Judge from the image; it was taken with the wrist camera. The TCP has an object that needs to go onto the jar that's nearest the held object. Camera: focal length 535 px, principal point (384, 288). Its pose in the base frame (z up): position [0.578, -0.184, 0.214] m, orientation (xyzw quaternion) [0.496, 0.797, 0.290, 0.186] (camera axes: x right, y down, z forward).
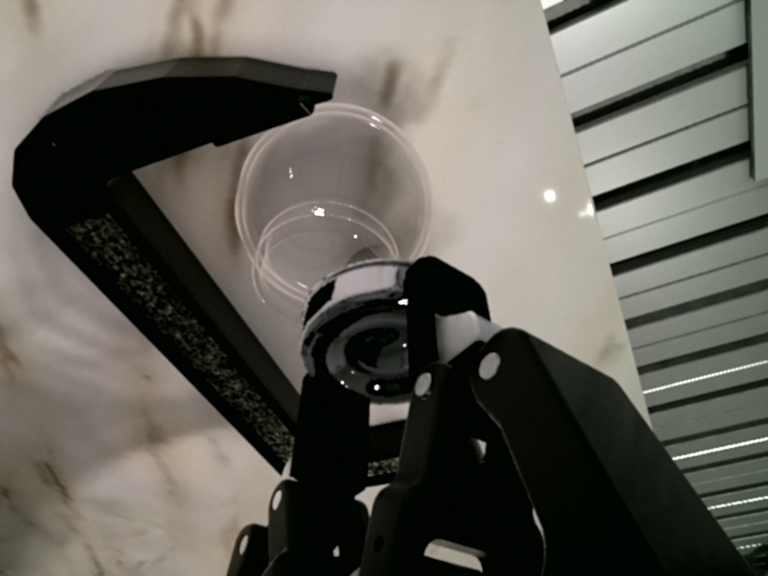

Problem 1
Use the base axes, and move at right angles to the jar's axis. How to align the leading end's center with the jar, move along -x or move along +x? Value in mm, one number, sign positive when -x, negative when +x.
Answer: -7.4
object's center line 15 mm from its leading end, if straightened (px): (386, 358)
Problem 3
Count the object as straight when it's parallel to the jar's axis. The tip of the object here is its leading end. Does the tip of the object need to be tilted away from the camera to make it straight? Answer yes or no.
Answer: yes
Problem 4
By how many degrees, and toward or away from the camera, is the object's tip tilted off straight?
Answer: 4 degrees, toward the camera.
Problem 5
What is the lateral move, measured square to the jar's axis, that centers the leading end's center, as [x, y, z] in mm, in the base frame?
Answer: [7.4, -19.0, 0.0]
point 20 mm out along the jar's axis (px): (318, 330)
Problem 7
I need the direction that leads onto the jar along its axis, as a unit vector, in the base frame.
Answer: [0.00, 0.00, -1.00]
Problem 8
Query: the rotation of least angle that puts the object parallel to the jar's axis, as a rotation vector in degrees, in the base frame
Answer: [3, -3, 0]
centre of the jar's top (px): (325, 287)
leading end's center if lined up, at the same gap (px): (320, 317)
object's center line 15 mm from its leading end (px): (387, 360)
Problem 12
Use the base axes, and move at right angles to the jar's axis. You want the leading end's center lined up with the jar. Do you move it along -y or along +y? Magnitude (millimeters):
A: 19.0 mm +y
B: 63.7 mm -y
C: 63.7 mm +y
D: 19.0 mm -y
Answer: D
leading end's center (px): (386, 322)
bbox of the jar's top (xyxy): [252, 226, 397, 337]
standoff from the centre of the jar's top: 14.6 mm
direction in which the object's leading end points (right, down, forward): [-0.01, -0.70, 0.72]
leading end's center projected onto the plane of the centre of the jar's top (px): (386, 291)
